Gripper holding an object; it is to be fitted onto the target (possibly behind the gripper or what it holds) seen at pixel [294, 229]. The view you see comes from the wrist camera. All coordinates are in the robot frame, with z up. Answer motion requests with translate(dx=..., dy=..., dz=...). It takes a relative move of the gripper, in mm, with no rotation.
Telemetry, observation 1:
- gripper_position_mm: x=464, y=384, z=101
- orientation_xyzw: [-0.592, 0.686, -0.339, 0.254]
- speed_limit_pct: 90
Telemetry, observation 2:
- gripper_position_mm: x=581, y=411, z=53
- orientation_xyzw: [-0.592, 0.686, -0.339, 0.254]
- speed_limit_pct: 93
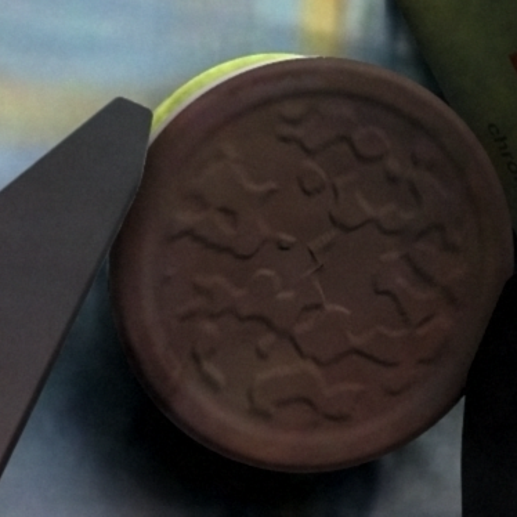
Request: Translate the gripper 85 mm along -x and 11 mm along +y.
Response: translate(dx=-85, dy=11, dz=0)
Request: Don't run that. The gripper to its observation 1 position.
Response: translate(dx=-117, dy=-27, dz=48)
